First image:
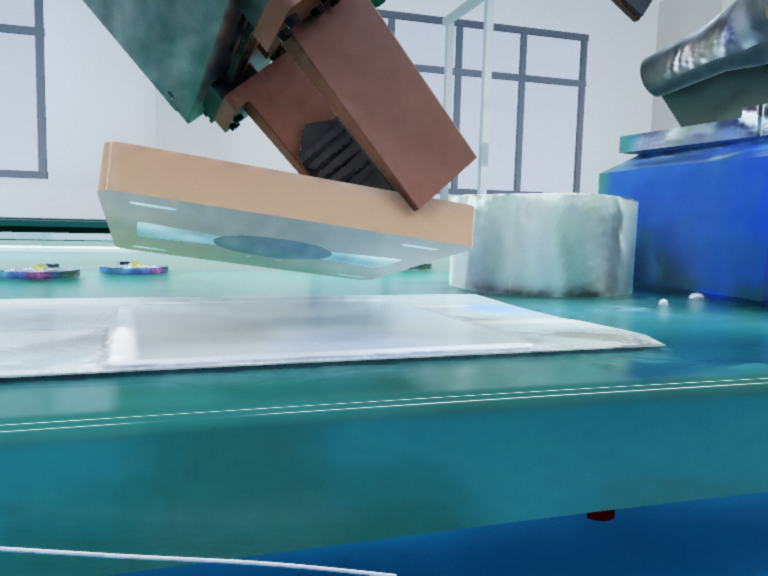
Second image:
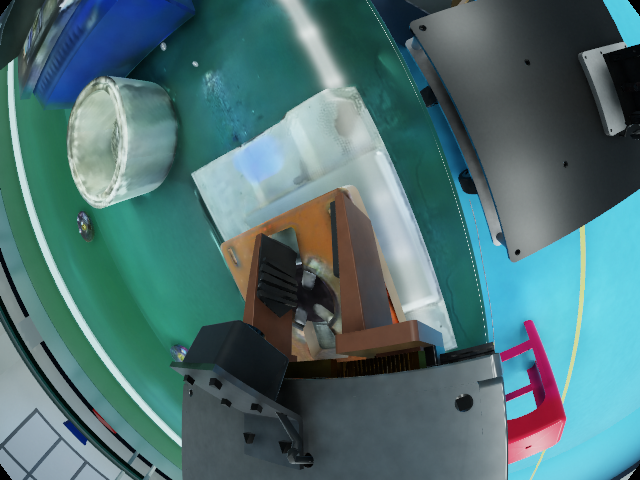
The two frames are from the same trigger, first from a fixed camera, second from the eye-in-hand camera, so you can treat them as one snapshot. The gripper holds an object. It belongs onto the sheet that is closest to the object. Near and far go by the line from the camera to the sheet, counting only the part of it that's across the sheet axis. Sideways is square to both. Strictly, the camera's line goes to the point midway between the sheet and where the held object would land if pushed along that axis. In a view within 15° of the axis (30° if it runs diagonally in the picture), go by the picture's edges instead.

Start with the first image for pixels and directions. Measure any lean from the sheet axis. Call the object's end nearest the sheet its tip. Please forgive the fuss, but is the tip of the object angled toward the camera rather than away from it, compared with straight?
Yes
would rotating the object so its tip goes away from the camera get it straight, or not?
yes
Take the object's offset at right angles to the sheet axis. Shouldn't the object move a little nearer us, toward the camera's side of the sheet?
Yes
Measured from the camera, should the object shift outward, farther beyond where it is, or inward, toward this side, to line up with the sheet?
Inward
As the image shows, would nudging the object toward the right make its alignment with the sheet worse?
No
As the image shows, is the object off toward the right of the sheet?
No
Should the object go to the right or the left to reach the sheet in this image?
The right
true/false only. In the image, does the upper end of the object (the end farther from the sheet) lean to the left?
false
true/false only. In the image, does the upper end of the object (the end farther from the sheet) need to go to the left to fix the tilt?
true
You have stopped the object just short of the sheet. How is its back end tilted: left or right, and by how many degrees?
Right, 5°
